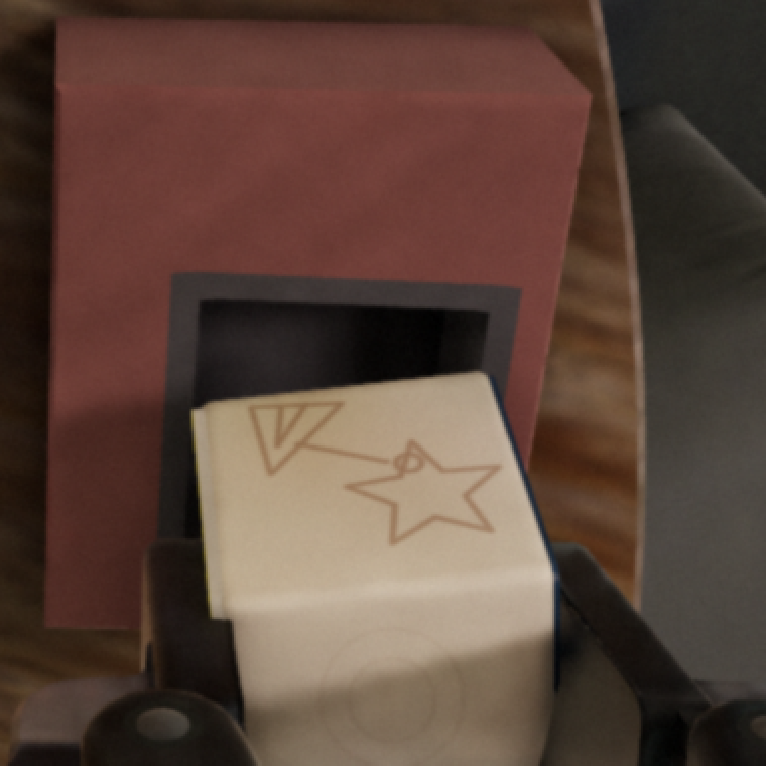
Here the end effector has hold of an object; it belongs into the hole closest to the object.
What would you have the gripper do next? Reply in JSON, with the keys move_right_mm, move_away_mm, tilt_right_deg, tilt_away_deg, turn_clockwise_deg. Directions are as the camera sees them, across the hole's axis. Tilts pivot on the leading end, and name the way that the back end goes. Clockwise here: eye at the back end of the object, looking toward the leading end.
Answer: {"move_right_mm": -0.2, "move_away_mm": -1.7, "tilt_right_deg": 4, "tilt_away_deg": -10, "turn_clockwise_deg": 12}

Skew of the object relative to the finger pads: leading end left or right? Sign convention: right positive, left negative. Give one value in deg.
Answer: 1

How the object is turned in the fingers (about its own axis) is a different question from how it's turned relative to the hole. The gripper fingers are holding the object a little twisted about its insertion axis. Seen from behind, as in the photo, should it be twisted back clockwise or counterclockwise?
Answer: Clockwise

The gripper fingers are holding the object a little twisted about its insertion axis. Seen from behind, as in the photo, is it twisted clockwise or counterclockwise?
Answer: Counterclockwise

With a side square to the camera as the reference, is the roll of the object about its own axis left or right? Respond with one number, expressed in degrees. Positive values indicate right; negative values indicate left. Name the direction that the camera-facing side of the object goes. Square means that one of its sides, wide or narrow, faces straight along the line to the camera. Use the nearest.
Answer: 3

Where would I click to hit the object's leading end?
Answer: (350, 487)

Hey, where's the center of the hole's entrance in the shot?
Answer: (331, 429)

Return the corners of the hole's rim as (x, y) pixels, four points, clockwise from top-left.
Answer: (199, 299), (490, 305), (453, 549), (183, 544)

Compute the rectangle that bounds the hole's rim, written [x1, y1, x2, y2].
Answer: [183, 299, 490, 549]

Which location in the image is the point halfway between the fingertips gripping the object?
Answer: (358, 620)

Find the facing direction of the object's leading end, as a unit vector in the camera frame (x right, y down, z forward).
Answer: [0.01, -0.61, 0.79]

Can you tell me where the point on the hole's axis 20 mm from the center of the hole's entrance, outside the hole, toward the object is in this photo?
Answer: (359, 526)

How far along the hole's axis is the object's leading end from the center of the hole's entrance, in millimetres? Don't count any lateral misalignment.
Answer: 9.9 mm

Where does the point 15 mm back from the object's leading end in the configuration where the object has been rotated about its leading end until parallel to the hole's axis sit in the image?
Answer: (373, 566)

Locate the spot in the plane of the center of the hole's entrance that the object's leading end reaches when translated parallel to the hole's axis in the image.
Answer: (336, 441)

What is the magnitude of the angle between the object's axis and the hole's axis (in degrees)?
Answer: 11
